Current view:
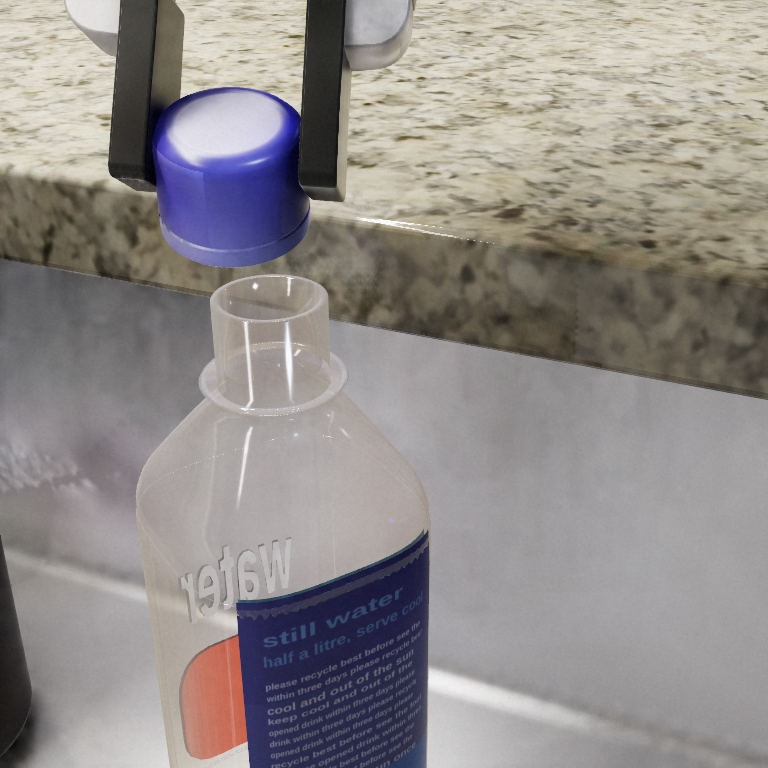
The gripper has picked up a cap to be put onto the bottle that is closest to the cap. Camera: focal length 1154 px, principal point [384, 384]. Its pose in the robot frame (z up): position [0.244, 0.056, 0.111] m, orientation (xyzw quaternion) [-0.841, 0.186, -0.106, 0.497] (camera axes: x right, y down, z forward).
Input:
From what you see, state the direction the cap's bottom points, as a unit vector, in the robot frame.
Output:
[0.09, 0.27, -0.96]
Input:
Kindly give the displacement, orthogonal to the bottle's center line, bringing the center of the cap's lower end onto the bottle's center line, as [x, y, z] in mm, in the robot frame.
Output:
[5.8, -1.1, 0.0]
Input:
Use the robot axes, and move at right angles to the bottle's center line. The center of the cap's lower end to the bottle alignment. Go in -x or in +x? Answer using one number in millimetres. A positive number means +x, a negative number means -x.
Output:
5.8
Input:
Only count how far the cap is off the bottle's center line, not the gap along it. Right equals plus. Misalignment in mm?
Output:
-5.9 mm
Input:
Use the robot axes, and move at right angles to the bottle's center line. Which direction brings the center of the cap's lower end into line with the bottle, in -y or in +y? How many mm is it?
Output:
1.1 mm -y
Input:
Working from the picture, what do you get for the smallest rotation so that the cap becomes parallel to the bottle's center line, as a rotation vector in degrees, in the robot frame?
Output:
[-16, 5, 0]
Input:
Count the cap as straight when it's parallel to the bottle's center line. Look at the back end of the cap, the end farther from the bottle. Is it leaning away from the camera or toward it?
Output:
Toward it
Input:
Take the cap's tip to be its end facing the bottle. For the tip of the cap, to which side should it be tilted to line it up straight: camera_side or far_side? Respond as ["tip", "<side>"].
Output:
["tip", "camera_side"]
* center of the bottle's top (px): [269, 297]
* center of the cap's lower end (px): [236, 220]
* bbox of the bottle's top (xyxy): [210, 274, 328, 323]
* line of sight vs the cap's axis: 53 degrees
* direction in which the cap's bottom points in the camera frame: [-0.02, 0.70, 0.71]
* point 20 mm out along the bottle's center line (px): [264, 209]
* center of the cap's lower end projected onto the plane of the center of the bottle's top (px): [241, 300]
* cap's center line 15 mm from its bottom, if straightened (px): [231, 149]
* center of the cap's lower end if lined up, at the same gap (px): [264, 217]
